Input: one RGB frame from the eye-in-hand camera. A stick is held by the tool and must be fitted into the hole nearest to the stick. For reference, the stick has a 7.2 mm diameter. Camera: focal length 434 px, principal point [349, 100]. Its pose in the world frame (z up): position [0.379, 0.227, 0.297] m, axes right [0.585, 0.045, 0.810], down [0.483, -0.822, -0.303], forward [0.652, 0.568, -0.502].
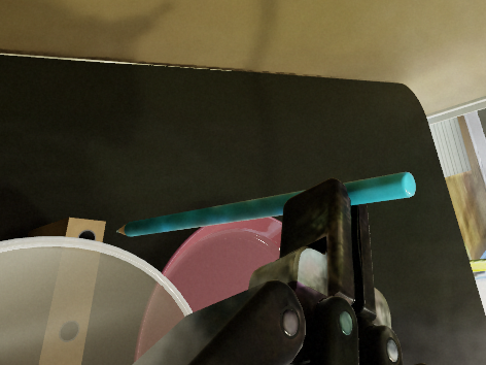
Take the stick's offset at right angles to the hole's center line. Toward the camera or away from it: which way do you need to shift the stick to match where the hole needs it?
Toward
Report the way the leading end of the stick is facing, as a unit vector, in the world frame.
[0.03, 0.08, -1.00]
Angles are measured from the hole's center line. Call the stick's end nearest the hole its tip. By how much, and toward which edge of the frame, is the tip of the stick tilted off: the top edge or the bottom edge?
3° toward the top edge
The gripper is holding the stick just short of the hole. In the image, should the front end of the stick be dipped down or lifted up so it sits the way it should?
down
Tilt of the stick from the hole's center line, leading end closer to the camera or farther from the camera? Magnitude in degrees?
4 degrees farther
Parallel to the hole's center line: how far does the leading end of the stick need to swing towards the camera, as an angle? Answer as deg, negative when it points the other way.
4
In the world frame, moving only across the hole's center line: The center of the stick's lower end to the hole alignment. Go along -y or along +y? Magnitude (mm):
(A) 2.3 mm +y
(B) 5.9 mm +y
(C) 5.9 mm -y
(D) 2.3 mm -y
D
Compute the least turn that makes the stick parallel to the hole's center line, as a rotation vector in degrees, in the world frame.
[-5, 2, 0]
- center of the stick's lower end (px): [117, 231]
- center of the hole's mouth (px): [86, 238]
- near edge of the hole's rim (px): [78, 240]
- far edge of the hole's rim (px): [94, 236]
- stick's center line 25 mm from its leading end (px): [142, 227]
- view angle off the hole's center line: 26 degrees
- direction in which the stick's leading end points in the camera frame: [-0.78, 0.25, 0.57]
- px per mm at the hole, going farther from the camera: 2.0
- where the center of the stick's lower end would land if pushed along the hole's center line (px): [97, 236]
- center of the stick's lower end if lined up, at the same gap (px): [106, 233]
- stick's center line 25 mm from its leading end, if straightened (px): [145, 223]
